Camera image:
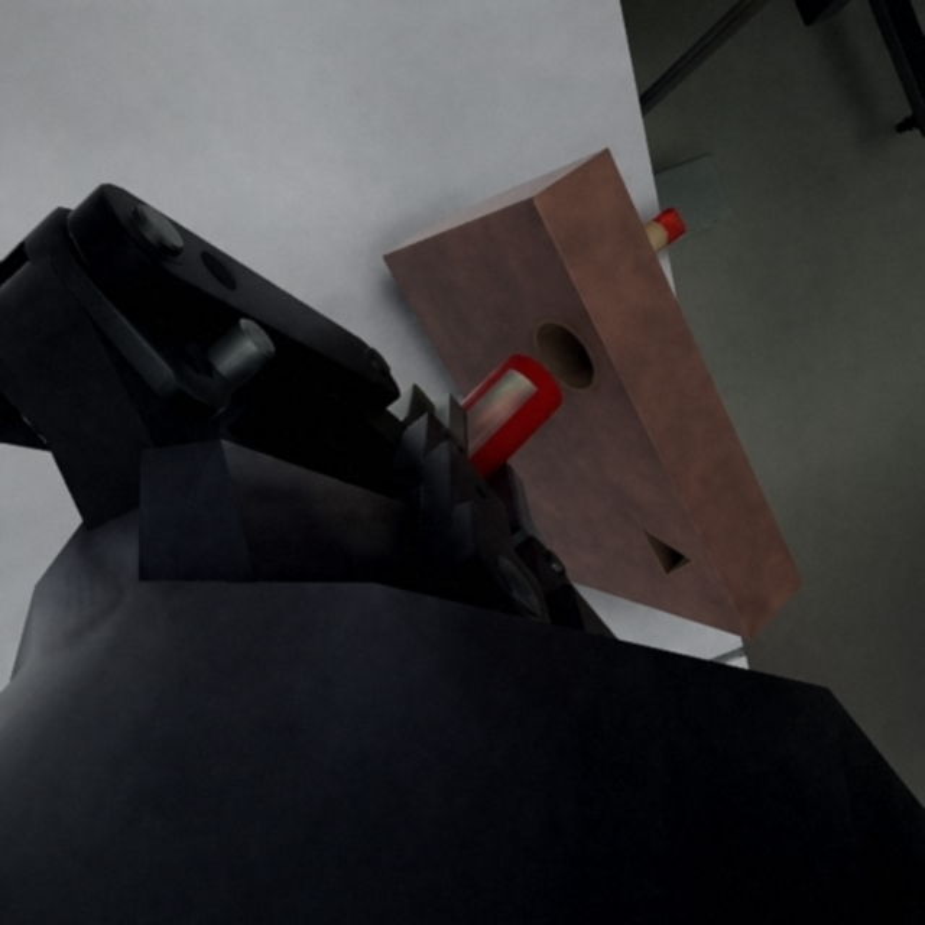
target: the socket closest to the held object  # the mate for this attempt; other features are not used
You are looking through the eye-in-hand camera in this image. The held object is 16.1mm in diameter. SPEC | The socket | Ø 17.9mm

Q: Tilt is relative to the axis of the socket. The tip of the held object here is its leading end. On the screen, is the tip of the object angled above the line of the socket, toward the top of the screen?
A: Yes
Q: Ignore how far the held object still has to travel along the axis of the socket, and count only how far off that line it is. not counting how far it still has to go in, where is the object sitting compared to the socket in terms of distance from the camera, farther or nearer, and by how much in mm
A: nearer, 2 mm
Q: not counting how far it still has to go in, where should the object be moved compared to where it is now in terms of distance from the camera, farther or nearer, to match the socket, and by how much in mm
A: farther, 2 mm
